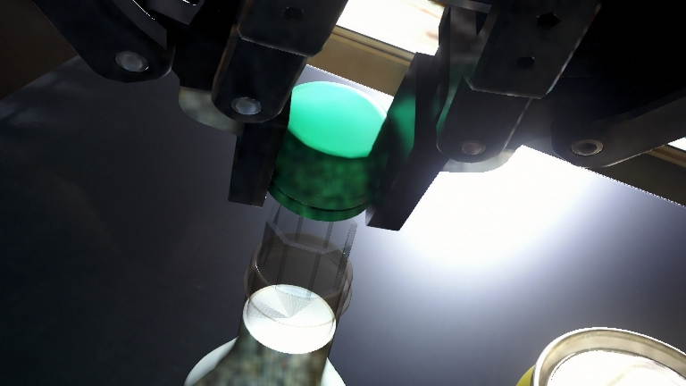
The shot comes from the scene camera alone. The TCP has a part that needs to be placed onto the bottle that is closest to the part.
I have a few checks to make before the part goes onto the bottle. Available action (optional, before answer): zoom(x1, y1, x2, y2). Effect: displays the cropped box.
zoom(210, 110, 450, 350)
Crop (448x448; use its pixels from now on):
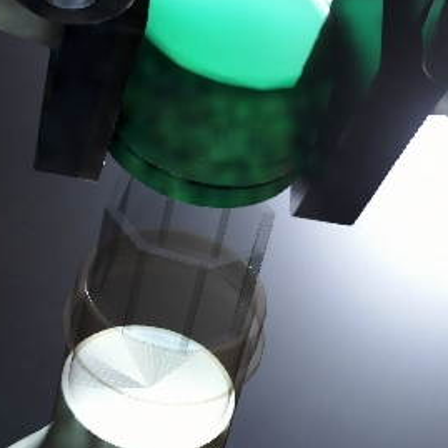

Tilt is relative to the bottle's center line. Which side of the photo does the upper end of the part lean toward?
The right.

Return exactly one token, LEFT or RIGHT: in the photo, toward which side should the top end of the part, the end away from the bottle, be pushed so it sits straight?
LEFT

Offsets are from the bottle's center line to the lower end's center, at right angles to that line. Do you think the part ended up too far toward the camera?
No

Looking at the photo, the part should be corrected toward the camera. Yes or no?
Yes

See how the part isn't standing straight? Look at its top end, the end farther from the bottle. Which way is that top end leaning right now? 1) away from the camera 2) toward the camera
2

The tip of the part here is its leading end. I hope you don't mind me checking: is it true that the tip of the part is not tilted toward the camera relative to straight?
Yes

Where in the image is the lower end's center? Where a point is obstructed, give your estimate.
(202, 129)

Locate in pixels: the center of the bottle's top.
(193, 210)

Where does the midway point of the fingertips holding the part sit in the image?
(200, 126)

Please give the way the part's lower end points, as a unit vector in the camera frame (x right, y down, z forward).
[-0.23, 0.69, 0.68]

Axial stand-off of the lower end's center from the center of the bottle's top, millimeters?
10 mm

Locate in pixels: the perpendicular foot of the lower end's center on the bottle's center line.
(209, 142)

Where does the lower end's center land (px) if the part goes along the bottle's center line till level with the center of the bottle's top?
(187, 196)
